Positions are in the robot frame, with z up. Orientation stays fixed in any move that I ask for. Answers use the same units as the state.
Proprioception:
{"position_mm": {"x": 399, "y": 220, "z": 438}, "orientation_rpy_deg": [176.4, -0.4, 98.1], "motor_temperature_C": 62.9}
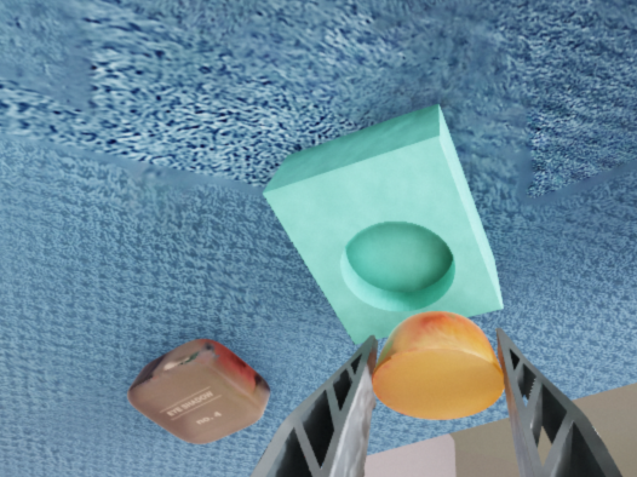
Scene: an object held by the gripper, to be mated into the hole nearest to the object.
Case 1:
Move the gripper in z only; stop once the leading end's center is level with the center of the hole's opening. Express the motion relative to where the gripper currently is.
{"x": 0, "y": 0, "z": -13}
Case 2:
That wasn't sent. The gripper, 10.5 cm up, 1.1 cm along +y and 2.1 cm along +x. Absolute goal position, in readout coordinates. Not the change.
{"x": 420, "y": 231, "z": 543}
